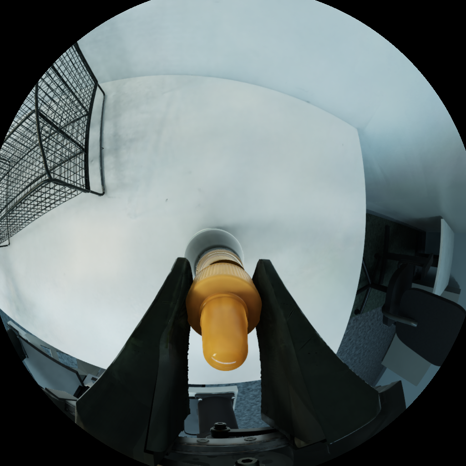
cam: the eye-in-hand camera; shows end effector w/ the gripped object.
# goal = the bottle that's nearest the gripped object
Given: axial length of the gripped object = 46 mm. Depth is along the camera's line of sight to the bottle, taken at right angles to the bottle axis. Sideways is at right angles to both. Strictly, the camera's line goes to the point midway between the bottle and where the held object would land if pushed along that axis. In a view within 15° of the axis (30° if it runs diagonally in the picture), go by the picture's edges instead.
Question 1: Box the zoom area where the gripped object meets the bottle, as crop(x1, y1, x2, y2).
crop(140, 190, 340, 390)
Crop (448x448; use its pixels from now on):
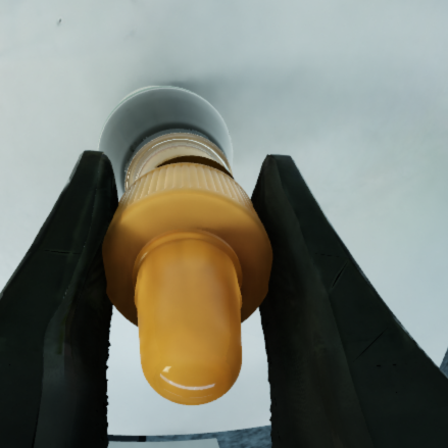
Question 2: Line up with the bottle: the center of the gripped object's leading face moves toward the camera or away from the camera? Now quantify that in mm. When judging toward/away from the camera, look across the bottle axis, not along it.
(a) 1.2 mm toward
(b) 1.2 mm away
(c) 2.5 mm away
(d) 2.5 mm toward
a
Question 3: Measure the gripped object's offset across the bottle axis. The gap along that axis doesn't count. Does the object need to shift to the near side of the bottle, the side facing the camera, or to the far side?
near
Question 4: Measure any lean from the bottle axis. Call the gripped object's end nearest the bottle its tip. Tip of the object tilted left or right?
Right
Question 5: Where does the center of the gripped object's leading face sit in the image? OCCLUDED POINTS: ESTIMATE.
(185, 231)
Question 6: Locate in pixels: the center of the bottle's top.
(189, 207)
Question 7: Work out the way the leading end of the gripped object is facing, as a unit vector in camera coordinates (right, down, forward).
[-0.07, -0.03, 1.00]
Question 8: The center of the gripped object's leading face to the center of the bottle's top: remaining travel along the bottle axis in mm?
10.0 mm
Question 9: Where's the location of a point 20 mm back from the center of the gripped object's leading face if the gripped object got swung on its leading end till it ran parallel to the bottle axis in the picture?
(202, 275)
